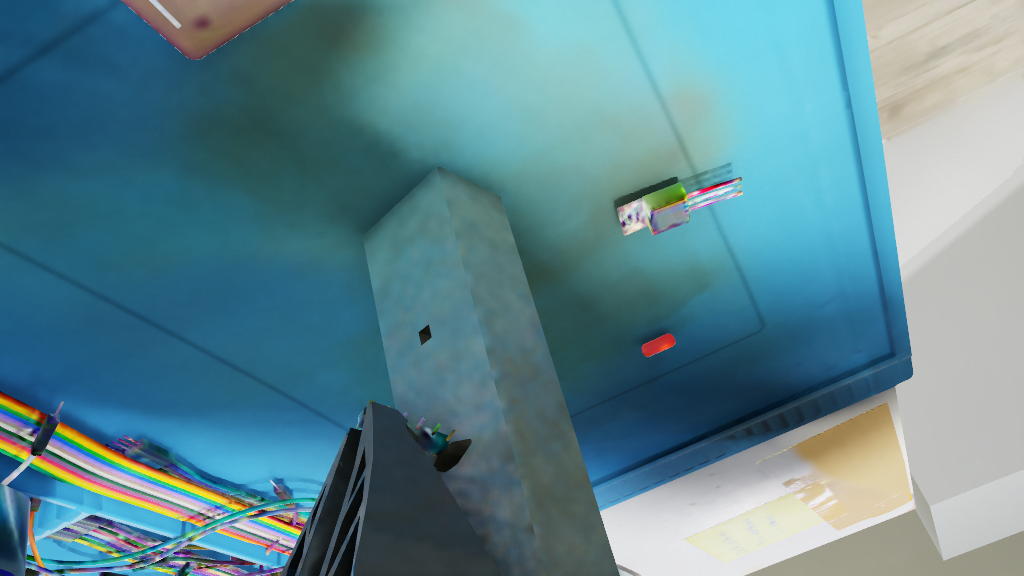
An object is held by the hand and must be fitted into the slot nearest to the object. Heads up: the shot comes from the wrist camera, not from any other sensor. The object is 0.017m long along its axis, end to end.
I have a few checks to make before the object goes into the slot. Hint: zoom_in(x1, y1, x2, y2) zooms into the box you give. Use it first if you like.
zoom_in(340, 350, 520, 530)
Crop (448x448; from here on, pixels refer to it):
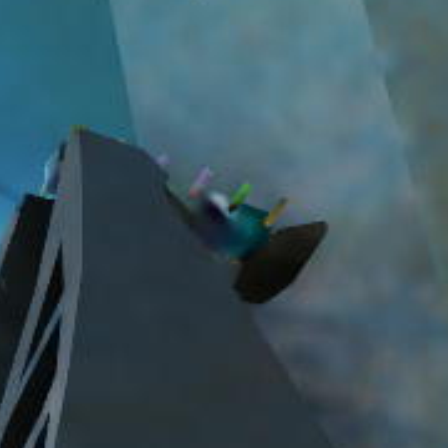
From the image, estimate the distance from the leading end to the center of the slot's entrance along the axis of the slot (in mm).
0.6 mm
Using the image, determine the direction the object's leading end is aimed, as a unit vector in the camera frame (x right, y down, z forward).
[0.80, 0.39, 0.46]
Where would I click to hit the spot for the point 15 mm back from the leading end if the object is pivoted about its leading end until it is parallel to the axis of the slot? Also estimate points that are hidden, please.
[100, 203]
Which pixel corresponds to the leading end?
[271, 237]
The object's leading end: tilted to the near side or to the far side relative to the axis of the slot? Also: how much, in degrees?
near side, 14.3 deg
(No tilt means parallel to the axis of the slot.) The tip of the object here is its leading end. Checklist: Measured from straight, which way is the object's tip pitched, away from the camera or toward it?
The tip is pitched 14.3° toward the camera.
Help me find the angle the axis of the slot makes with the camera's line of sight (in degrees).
47.8 deg
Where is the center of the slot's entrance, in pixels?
[278, 261]
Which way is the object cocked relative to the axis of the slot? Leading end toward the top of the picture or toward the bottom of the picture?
down
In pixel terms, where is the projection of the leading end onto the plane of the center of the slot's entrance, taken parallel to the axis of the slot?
[277, 238]
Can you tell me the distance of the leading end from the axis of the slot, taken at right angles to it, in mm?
1.6 mm
